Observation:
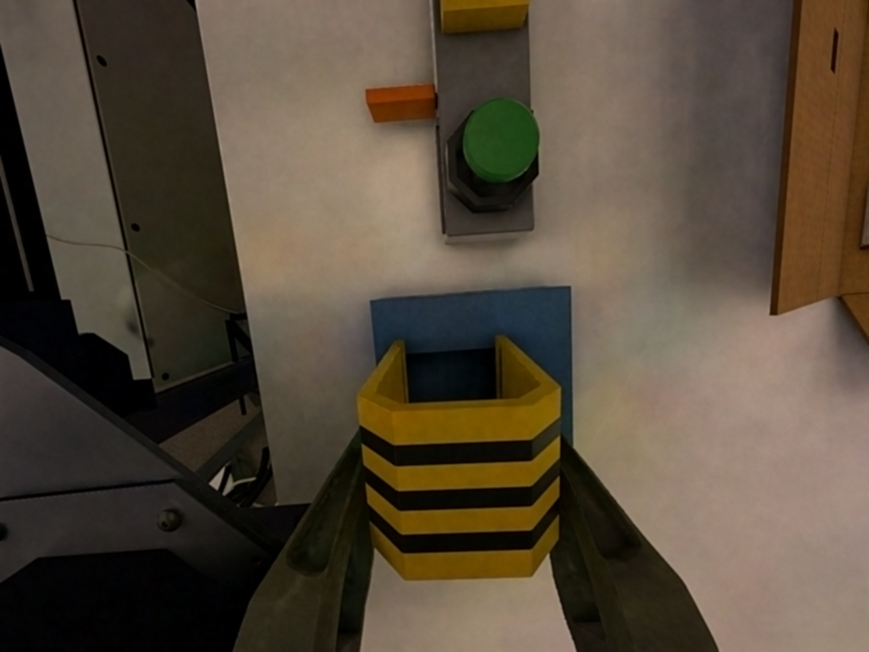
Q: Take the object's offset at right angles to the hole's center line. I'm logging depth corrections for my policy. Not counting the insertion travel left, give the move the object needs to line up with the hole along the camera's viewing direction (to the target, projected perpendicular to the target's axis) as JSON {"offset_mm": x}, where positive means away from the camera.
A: {"offset_mm": 8.9}
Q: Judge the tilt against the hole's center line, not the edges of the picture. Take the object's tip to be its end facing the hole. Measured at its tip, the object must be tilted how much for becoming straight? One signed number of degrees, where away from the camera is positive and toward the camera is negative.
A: +1.8°
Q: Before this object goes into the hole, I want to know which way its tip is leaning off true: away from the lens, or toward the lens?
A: Toward the lens
